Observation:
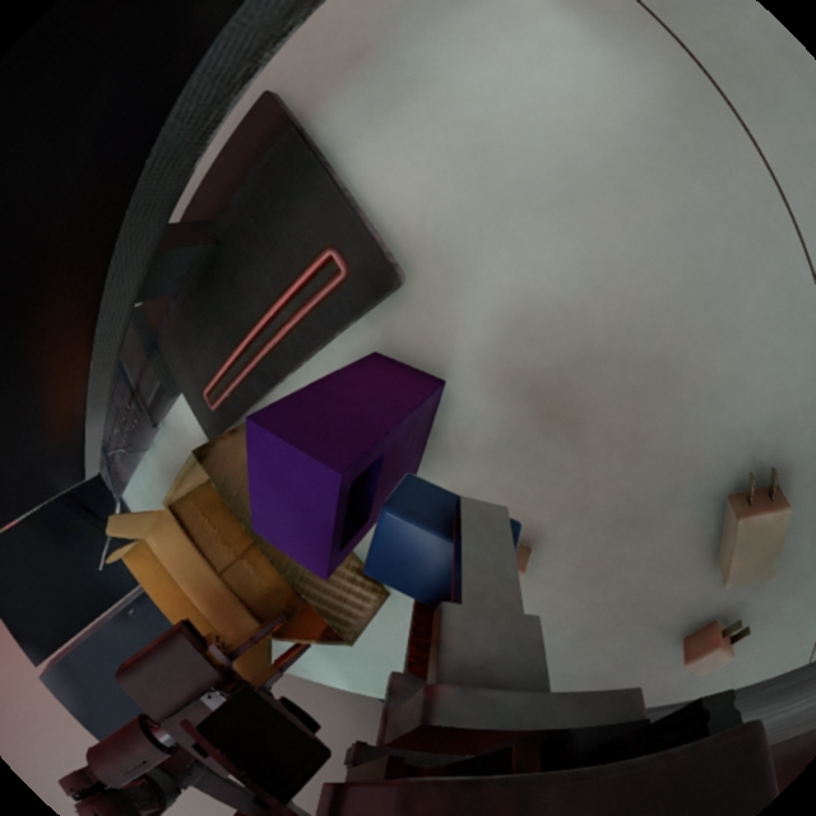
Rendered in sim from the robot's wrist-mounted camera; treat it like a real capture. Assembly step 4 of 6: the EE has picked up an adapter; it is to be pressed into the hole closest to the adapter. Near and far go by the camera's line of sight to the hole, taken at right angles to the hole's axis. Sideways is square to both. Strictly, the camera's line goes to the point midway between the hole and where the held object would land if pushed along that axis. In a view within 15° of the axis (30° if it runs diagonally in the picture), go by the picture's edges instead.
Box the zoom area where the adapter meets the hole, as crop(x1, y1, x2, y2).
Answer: crop(290, 400, 530, 640)
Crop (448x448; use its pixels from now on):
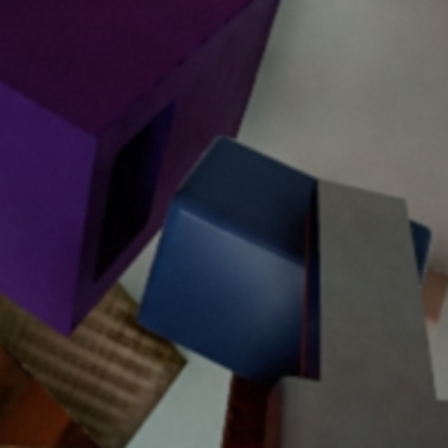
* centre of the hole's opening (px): (133, 195)
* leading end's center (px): (169, 228)
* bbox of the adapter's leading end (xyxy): [129, 130, 212, 317]
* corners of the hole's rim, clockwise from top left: (114, 155), (178, 94), (147, 224), (91, 287)
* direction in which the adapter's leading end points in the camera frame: [-0.89, -0.39, 0.23]
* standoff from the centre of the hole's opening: 12 mm
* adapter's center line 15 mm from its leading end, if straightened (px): (240, 267)
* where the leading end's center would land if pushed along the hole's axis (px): (117, 199)
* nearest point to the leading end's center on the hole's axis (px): (182, 222)

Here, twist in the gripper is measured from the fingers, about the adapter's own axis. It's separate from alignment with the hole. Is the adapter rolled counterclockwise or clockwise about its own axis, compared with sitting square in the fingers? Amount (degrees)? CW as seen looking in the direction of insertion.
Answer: 2° clockwise

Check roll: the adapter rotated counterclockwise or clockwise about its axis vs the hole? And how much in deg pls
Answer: 2° clockwise

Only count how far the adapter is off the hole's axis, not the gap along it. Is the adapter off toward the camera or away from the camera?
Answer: toward the camera

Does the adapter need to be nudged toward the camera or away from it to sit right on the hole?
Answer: Away from it

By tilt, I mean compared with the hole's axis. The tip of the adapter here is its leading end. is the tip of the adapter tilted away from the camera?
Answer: no

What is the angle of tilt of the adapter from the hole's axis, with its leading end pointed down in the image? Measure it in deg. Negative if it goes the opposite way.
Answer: +2
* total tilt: 3°
